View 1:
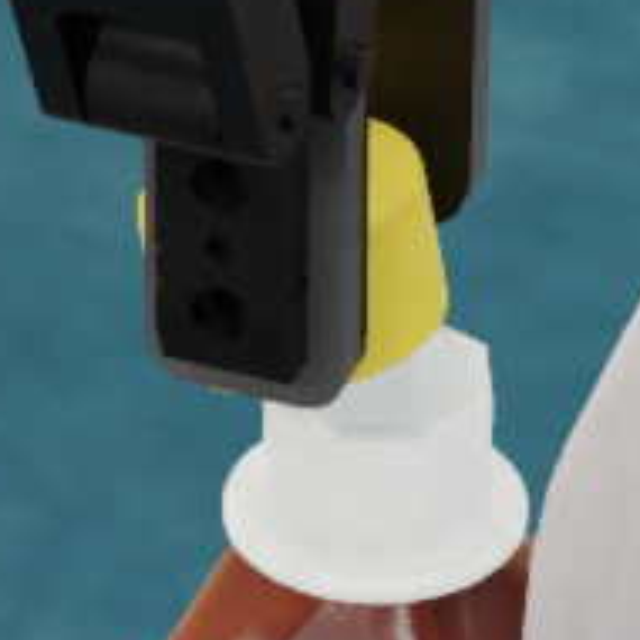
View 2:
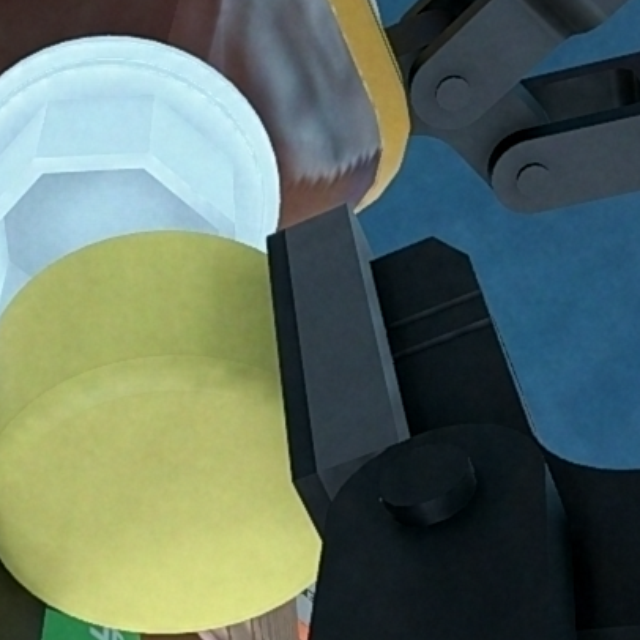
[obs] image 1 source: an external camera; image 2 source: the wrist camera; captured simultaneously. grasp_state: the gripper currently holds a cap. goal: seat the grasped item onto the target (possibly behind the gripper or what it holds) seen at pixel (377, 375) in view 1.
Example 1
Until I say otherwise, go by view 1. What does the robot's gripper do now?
Tilt the cap's rear end 9 degrees right and 4 degrees towards the camera, pivoting on its leading end. Shift the cap 7.9 mm right. Then guide it straight on.
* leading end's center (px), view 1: x=304, y=319
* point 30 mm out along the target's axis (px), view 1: x=381, y=140
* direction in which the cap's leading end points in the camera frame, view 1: [0.16, 0.84, 0.51]
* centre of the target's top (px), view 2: x=102, y=280
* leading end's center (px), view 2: x=162, y=375
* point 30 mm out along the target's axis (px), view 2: x=80, y=467
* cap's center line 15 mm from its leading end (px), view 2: x=169, y=495
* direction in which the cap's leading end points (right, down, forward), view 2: [-0.01, -0.67, 0.74]
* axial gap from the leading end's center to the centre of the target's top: 7.0 mm
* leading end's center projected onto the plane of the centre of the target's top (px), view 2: x=164, y=336
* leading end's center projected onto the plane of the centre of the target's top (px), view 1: x=303, y=373

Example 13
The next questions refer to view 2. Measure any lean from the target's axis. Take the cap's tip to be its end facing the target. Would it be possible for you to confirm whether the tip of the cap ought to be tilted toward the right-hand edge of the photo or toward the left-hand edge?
It ought to be tilted toward the right-hand edge.

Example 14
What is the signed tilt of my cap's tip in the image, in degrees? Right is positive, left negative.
-4°
